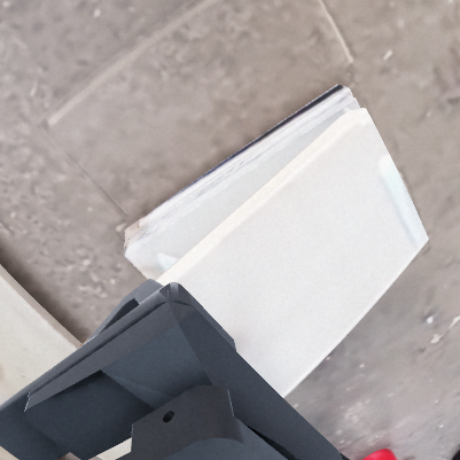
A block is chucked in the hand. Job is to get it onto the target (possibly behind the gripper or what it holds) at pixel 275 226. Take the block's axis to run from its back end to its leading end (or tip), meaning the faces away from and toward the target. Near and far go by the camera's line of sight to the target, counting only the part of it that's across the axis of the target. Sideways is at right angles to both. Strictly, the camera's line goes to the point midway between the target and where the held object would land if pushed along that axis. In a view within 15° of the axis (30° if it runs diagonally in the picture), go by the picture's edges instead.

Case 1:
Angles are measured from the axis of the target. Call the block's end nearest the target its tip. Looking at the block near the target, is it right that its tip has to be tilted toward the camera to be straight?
Yes
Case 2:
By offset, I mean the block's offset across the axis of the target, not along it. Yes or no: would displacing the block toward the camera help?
No
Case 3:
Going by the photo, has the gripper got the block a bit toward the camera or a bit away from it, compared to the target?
A bit toward the camera, 15.1 mm.
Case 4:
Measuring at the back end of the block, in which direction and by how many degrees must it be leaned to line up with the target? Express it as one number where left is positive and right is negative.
+18°
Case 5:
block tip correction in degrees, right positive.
18
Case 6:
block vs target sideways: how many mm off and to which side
17.1 mm, left
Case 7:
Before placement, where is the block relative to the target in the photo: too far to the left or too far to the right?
It's too far to the left.
